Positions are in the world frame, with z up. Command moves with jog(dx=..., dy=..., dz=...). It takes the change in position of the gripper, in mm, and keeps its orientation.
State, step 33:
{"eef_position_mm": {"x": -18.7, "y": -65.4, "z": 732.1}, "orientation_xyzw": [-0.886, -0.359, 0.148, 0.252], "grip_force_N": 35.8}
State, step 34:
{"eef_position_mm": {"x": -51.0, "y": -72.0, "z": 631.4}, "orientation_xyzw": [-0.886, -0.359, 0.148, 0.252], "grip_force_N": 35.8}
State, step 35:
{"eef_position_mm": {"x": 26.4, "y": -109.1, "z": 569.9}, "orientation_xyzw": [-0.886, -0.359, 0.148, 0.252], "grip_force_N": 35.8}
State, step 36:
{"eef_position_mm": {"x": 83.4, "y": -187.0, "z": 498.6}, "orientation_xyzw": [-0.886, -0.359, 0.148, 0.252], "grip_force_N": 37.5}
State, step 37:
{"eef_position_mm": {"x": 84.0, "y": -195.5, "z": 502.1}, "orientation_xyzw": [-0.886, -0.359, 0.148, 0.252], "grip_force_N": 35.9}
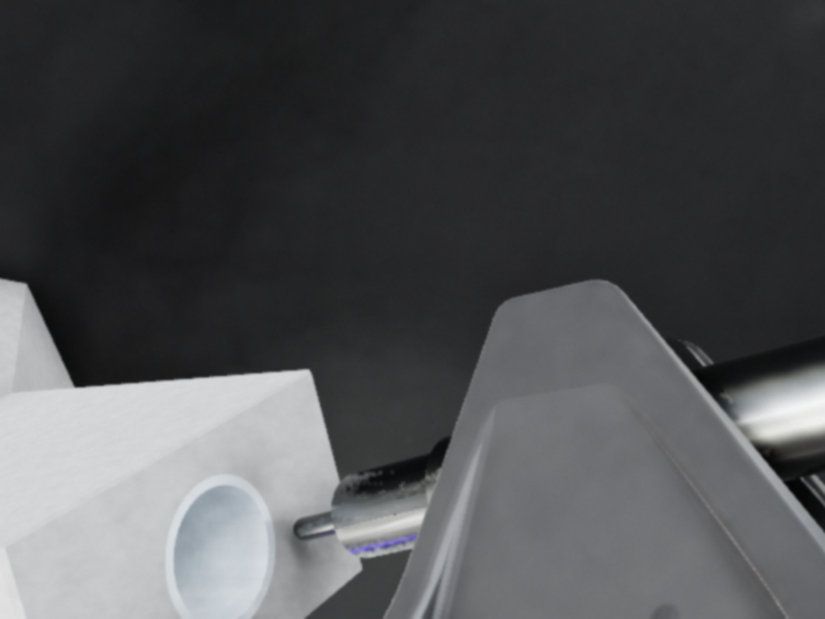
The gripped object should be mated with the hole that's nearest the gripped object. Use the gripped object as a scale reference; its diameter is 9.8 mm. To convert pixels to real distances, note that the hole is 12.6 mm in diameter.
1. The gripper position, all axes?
{"x": 84.0, "y": -195.5, "z": 502.1}
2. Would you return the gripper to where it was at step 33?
jog(dx=-102.7, dy=130.1, dz=230.0)
